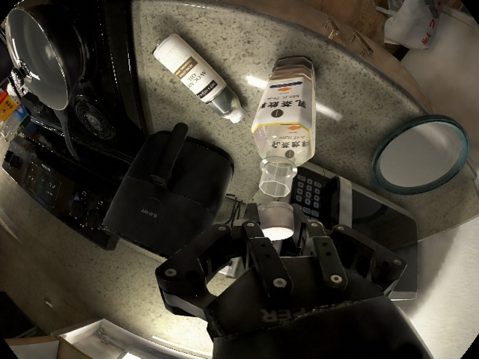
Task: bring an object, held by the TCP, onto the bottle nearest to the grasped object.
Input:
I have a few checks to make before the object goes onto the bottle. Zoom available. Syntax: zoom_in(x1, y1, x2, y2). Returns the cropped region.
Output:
zoom_in(220, 160, 320, 260)
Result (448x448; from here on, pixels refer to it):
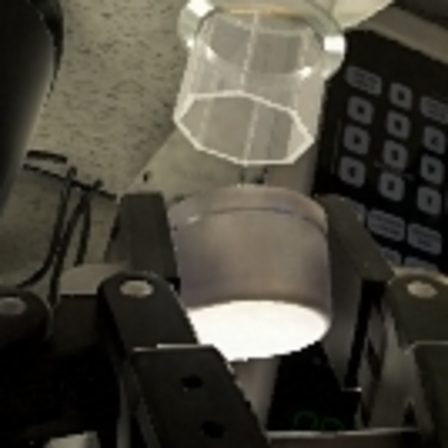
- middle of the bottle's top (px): [242, 130]
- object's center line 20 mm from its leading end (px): [246, 323]
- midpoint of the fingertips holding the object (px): [232, 239]
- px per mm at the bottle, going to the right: 5.4
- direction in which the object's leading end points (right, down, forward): [0.04, -0.82, 0.57]
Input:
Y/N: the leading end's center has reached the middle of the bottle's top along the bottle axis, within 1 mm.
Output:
no
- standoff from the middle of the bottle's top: 12.6 mm
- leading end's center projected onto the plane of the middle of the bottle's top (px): [254, 166]
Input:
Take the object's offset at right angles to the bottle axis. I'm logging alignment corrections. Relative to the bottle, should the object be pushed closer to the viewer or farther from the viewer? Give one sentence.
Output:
It should be pushed closer to the viewer.
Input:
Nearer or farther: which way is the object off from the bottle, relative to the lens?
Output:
Farther
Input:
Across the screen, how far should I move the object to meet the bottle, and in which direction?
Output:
3.7 mm to the left
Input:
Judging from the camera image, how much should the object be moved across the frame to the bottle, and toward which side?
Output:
3.7 mm toward the left
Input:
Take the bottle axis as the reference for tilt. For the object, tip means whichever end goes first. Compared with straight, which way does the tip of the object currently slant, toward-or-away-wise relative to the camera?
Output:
Away from the camera
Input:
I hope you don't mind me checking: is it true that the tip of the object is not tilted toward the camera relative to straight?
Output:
Yes
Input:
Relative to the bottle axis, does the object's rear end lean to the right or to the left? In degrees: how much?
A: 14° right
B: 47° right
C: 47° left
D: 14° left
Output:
A
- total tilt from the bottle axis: 14°
